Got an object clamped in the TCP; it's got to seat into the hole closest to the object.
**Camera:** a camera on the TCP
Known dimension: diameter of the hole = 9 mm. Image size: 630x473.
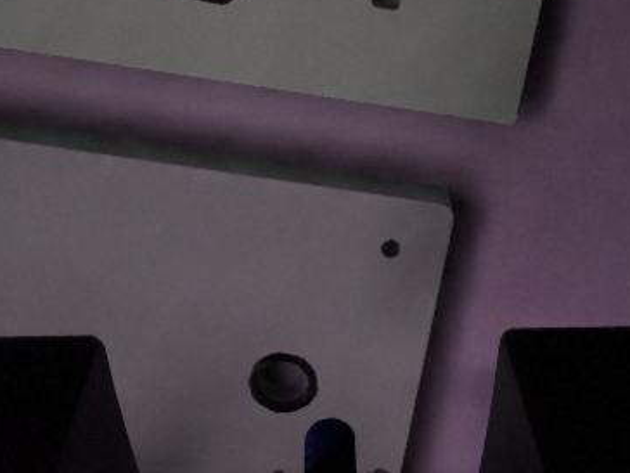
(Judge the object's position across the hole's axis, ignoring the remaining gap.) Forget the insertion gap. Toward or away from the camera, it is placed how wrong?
Too much toward the camera

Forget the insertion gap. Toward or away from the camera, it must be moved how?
Away from the camera
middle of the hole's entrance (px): (283, 383)
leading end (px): (330, 438)
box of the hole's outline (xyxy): [258, 361, 307, 405]
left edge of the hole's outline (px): (258, 383)
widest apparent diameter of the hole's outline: 50 px
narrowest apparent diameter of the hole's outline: 43 px
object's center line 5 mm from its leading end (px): (330, 457)
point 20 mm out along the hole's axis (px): (279, 451)
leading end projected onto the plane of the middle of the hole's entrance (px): (328, 356)
